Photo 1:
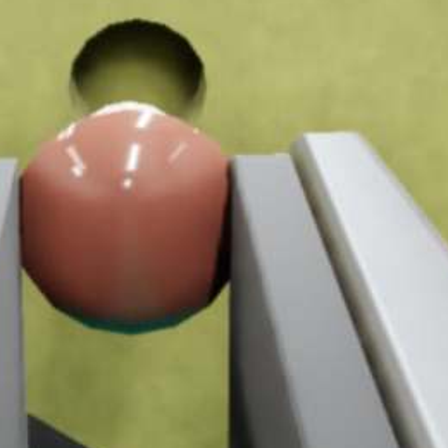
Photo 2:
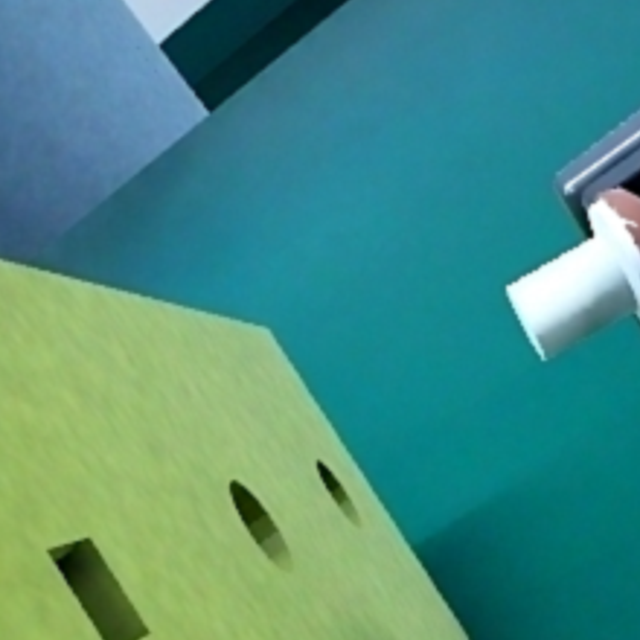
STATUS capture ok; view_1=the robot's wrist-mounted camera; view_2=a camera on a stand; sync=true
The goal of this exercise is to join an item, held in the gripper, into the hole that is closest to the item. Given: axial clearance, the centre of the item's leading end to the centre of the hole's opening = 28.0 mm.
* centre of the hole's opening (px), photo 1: (137, 88)
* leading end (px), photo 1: (129, 157)
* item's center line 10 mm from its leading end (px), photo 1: (131, 230)
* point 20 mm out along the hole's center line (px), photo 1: (138, 164)
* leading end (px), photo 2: (525, 324)
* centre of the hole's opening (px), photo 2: (261, 526)
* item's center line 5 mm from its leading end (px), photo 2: (584, 292)
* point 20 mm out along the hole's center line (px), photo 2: (454, 400)
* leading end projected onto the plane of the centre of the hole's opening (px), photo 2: (245, 510)
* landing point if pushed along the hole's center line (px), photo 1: (129, 51)

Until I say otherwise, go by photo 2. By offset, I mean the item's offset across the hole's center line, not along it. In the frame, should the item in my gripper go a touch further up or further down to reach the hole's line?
down

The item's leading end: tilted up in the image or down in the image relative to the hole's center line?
up

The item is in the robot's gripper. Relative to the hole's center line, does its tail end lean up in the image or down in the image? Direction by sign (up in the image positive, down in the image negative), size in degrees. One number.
-5

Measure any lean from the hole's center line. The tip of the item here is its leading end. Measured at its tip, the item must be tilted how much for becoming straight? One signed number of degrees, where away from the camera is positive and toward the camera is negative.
+3°

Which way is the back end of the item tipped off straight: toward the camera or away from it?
The back end is tipped away from the camera.

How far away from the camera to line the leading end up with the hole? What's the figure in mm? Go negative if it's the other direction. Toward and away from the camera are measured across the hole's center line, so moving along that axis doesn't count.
1.8

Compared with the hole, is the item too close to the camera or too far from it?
Too close

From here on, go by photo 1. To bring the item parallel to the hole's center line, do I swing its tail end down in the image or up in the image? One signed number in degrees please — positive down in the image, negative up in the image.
-6
